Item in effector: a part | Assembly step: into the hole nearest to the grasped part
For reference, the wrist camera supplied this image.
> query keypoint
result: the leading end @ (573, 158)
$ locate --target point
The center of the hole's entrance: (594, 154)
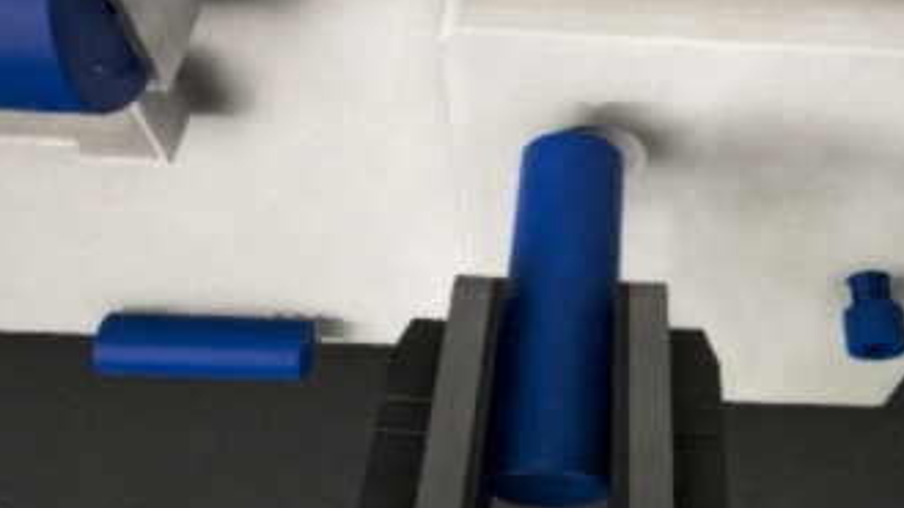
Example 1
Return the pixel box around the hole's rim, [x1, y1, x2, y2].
[545, 126, 644, 179]
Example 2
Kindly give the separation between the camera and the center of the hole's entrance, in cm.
16.8 cm
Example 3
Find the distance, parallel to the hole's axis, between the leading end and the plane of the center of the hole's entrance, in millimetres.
7.6 mm
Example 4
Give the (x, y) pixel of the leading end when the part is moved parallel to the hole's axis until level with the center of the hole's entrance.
(575, 118)
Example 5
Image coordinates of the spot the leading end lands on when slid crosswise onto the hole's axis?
(593, 193)
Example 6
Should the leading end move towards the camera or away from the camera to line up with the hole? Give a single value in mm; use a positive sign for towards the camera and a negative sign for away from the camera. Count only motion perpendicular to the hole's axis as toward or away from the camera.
-10.4
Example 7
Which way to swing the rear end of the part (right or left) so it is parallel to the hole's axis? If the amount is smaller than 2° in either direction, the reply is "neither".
neither
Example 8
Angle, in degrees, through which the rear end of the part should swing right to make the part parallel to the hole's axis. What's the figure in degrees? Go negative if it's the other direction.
1
